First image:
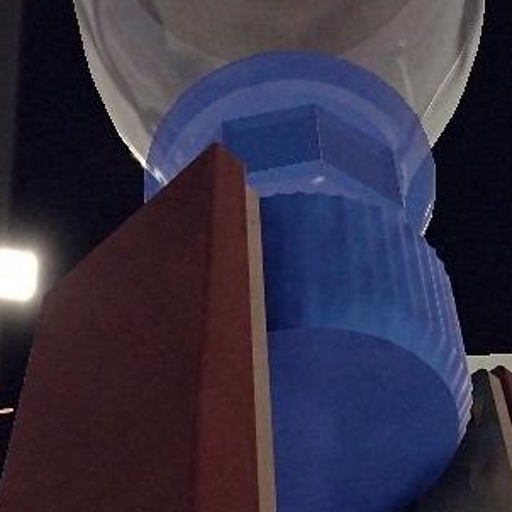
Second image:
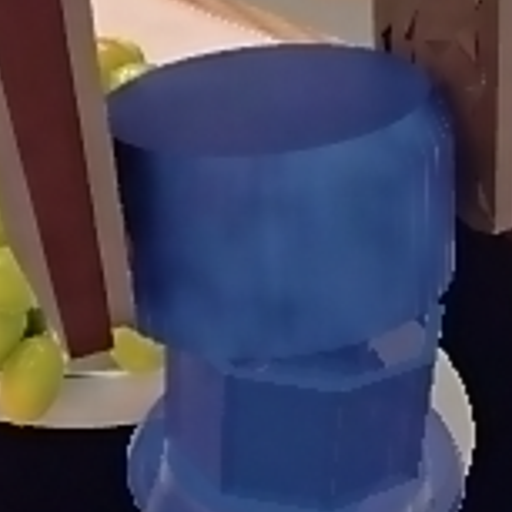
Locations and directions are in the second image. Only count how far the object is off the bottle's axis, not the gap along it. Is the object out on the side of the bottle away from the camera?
Yes
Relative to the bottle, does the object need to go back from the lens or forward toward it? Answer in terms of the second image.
Forward toward the lens, 1 mm.
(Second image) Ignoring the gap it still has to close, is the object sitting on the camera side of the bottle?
No
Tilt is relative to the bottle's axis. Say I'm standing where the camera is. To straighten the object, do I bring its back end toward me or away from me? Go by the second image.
Toward
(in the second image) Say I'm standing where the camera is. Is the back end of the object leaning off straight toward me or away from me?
Away
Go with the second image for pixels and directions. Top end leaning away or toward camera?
away
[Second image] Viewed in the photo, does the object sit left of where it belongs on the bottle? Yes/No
Yes
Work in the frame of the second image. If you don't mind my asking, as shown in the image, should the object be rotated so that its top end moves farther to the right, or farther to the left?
Its top end should move 8° farther to the right.
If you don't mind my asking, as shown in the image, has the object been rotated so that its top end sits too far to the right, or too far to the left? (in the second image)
Its top end sits 8° too far to the left.
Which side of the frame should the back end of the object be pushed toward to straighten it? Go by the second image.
Right
